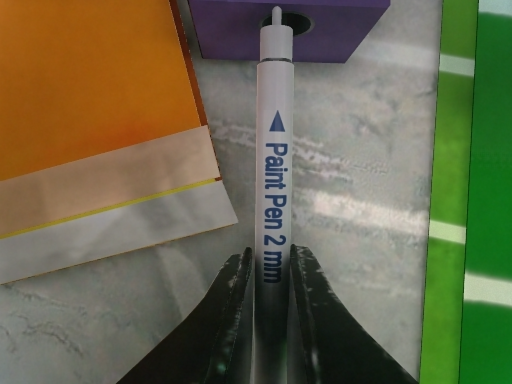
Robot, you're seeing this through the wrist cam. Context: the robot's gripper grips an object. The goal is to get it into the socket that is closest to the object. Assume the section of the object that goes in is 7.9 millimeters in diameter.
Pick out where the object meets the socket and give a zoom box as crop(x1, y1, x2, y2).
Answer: crop(200, 0, 350, 150)
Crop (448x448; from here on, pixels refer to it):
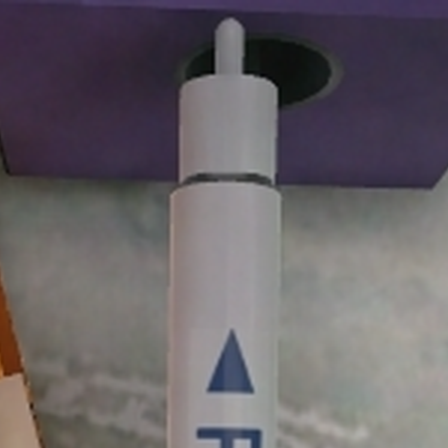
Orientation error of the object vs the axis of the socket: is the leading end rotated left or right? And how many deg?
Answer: 0°
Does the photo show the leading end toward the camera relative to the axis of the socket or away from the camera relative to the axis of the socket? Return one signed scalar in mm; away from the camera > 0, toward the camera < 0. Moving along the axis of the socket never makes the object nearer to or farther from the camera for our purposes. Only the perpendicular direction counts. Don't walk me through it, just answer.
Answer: -12
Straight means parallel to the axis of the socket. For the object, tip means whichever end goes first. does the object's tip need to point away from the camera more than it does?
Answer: yes
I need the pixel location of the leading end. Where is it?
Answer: [229, 20]
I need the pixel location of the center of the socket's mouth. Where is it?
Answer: [257, 76]
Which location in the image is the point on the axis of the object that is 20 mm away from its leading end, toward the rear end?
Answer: [225, 268]
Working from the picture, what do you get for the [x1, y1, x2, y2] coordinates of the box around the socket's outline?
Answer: [184, 39, 331, 108]
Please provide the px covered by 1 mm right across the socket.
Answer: 10.8
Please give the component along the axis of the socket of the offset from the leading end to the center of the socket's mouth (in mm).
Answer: 1
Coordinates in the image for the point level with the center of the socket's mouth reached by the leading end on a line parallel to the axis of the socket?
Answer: [229, 9]
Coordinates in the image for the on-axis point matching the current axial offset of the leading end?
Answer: [257, 85]
